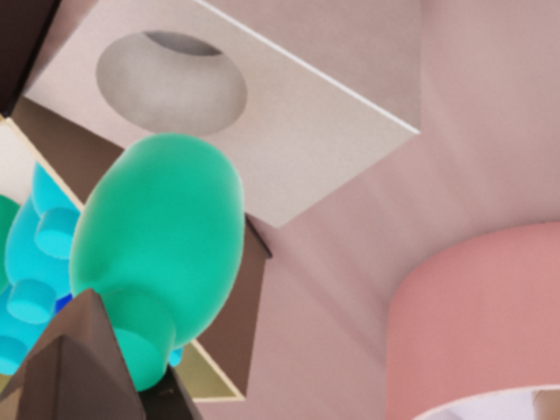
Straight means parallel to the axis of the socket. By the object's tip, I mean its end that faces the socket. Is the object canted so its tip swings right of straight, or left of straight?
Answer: Right
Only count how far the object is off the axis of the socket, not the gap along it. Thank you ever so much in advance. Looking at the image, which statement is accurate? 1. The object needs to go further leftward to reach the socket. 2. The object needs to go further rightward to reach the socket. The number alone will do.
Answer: 1
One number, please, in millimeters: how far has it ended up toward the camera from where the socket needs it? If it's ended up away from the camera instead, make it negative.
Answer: +2 mm
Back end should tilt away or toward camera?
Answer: away
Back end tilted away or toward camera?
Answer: toward
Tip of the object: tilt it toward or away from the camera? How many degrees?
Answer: Toward, 15.1°
